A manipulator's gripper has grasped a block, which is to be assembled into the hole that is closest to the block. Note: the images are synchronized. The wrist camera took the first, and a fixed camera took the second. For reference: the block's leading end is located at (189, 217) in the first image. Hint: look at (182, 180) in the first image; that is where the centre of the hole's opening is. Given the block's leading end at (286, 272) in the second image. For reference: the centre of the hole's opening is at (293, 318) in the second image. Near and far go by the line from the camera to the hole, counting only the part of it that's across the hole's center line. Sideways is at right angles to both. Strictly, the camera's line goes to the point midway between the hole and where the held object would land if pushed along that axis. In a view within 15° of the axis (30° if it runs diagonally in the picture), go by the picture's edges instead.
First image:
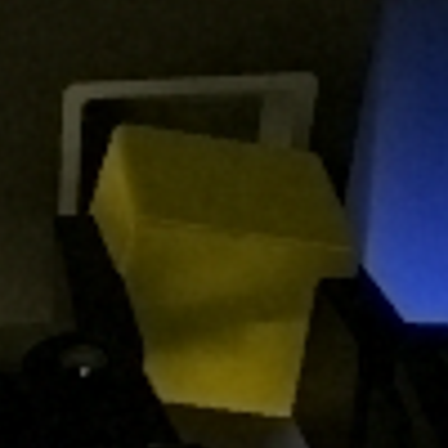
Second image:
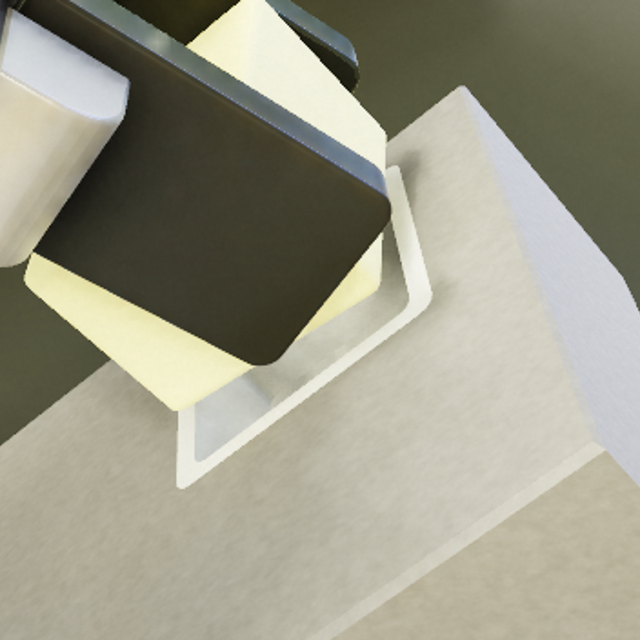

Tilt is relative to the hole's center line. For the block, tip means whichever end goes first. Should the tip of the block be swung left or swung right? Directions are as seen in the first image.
It should be swung left.

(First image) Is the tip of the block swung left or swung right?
It's swung right.

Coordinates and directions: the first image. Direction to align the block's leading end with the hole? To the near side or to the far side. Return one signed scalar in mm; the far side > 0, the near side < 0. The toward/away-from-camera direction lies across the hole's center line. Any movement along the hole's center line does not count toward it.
-2.8

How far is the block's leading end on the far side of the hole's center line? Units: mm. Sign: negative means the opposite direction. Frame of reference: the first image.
2.8

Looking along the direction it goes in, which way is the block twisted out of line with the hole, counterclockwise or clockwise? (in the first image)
It's twisted 11° clockwise out of line.

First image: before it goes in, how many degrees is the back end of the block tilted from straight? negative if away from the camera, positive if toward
+2°

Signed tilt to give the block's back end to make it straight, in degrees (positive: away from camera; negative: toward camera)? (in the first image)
+2°
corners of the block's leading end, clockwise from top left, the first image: (114, 117), (321, 150), (258, 308), (65, 281)
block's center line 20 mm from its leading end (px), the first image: (216, 316)
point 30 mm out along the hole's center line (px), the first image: (238, 330)
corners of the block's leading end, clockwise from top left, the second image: (205, 256), (391, 132), (386, 292), (176, 421)
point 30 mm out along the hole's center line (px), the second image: (94, 117)
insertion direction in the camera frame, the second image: [0.61, 0.63, 0.47]
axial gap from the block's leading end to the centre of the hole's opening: 4.5 mm
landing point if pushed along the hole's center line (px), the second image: (314, 300)
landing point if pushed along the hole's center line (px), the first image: (182, 198)
